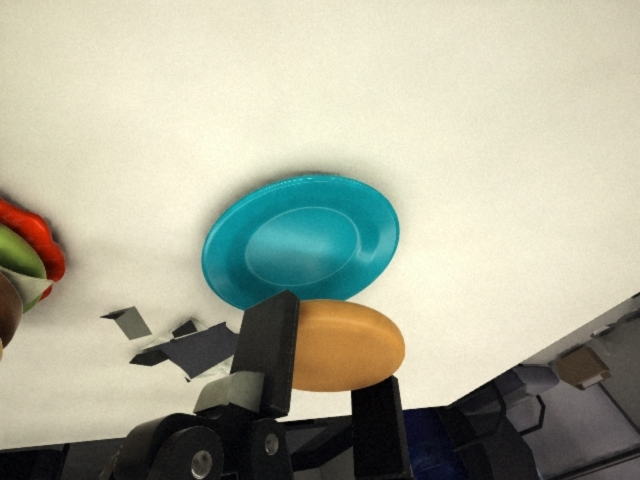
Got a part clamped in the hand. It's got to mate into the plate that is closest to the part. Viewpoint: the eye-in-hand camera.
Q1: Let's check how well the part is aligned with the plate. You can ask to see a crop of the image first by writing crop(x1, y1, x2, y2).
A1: crop(150, 100, 460, 410)
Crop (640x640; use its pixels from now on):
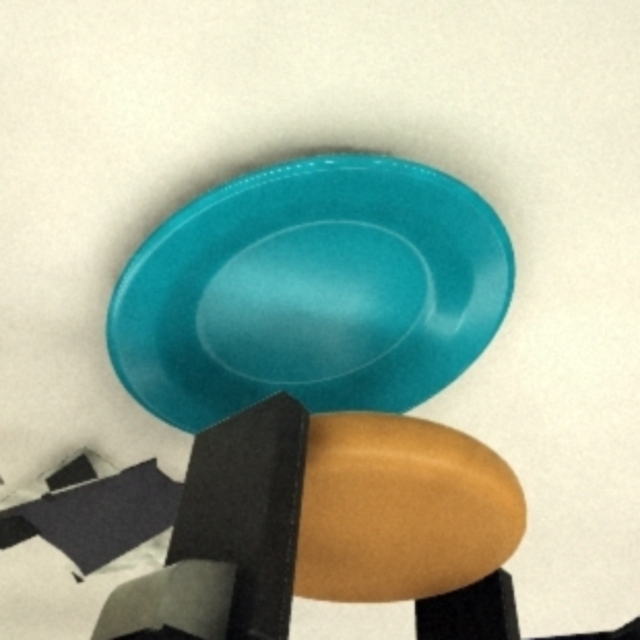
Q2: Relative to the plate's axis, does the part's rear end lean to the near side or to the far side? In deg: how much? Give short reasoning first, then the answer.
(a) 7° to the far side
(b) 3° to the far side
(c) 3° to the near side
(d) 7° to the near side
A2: Leading end at [359, 497]
10 mm back along its center line: [358, 544]
If it were straight, that would be at [371, 543]
The difference has a component of 1.3 px to the near side
At about 2.05 px/mm, that's 1.3 / 2.05 = 0.6 mm
Its rear end leans asin(0.6 / 10) = 3° that way, so its leading end points to the far side
Answer: c
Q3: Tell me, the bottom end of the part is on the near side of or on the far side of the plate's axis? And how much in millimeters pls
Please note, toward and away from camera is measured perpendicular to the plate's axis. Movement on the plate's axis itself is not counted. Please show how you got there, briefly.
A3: Leading end at [359, 497], plate at [322, 331]
Gap along the axis ≈ 42.5 mm
Pushed straight in, it lands at [318, 342]
Its miss has a component of 9.9 px to the far side
Scale that way ≈ 2.56 px/mm
Offset = 9.9 / 2.56 = 3.9 mm
Answer: Far side, 3.9 mm
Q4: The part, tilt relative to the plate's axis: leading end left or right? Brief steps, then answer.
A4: Leading end at [359, 497]
10 mm back along its center line: [358, 544]
If it were straight, that would be at [371, 543]
The difference has a component of 12.5 px left
At about 5.11 px/mm, that's 12.5 / 5.11 = 2.4 mm
Its rear end leans asin(2.4 / 10) = 14° that way, so its leading end points right
Answer: Right
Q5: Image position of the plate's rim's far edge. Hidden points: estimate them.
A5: [347, 426]
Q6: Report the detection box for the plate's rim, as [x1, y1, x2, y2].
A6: [128, 179, 495, 436]
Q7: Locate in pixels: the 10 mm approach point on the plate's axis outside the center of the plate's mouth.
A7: [330, 362]
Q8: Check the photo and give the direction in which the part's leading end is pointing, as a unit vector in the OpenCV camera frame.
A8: [0.02, -0.70, 0.72]
